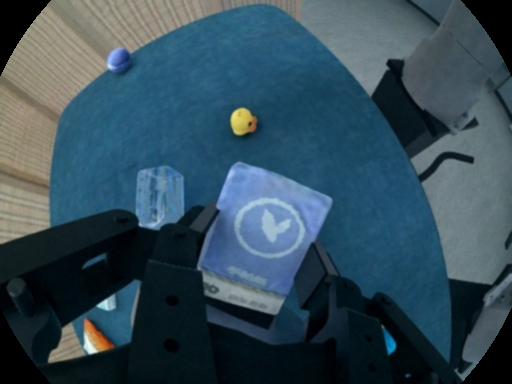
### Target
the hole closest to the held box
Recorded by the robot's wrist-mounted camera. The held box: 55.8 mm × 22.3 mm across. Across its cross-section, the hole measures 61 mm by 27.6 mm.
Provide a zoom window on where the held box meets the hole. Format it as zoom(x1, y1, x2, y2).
zoom(150, 144, 390, 384)
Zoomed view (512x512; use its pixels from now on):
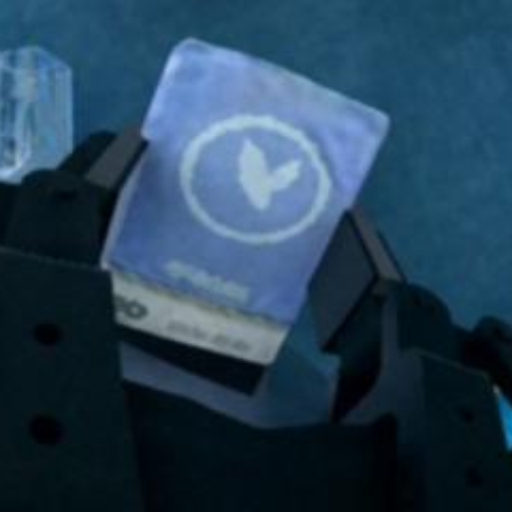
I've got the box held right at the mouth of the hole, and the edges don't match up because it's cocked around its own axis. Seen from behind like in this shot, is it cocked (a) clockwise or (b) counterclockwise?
b
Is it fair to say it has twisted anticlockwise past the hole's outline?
Yes
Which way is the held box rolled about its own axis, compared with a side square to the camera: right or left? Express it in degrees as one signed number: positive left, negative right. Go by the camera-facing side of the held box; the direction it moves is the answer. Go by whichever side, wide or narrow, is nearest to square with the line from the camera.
-9
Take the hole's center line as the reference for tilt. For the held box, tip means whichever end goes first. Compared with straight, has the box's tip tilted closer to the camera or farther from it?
Farther from the camera.
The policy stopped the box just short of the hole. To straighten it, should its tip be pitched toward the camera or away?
Its tip should be pitched toward the camera.
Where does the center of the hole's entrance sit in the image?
(171,342)
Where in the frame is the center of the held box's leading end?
(179,323)
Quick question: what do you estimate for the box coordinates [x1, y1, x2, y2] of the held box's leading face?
[88, 275, 267, 366]
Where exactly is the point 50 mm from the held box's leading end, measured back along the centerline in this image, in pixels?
(244,170)
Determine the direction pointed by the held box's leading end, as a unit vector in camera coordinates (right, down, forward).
[-0.36, 0.93, 0.10]
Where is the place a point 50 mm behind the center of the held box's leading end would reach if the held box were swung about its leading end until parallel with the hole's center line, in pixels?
(244,165)
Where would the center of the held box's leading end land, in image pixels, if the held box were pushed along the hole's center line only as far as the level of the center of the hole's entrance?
(170,343)
